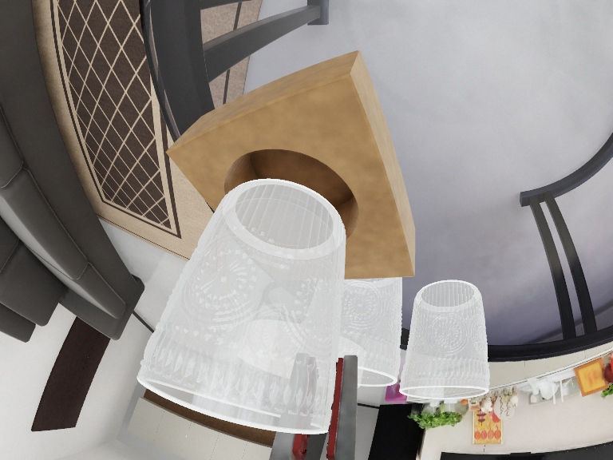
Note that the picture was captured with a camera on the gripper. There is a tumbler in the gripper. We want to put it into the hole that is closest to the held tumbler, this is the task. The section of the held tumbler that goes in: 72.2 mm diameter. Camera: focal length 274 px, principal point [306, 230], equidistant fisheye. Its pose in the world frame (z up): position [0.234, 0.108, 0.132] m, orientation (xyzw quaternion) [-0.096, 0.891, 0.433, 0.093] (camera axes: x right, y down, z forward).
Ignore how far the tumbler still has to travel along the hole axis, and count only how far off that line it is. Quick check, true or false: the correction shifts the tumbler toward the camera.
True
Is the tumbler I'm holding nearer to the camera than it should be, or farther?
It's farther than it should be.
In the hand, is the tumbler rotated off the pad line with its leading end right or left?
Right
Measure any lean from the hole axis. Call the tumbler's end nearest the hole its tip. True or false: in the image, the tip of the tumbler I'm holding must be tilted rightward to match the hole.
True
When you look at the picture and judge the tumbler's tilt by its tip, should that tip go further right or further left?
The tip should go further right.
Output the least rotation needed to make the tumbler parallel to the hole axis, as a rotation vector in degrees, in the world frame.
[2, 4, 0]
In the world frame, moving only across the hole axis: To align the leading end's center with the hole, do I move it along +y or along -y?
-y
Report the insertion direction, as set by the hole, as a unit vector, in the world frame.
[0.00, 0.00, -1.00]
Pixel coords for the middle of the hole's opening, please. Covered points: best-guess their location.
[288, 207]
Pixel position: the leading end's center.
[283, 220]
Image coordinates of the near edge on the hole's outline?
[309, 156]
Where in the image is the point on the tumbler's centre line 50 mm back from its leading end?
[258, 308]
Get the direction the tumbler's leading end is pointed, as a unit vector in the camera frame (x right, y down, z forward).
[0.18, -0.79, 0.58]
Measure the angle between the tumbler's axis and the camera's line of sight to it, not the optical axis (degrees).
54 degrees
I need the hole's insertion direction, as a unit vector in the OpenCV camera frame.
[0.25, -0.75, 0.61]
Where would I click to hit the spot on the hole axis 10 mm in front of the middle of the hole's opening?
[282, 222]
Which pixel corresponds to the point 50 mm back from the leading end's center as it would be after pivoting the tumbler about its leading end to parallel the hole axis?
[249, 304]
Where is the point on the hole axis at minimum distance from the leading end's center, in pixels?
[286, 210]
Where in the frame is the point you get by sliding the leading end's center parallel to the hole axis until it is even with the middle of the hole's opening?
[284, 217]
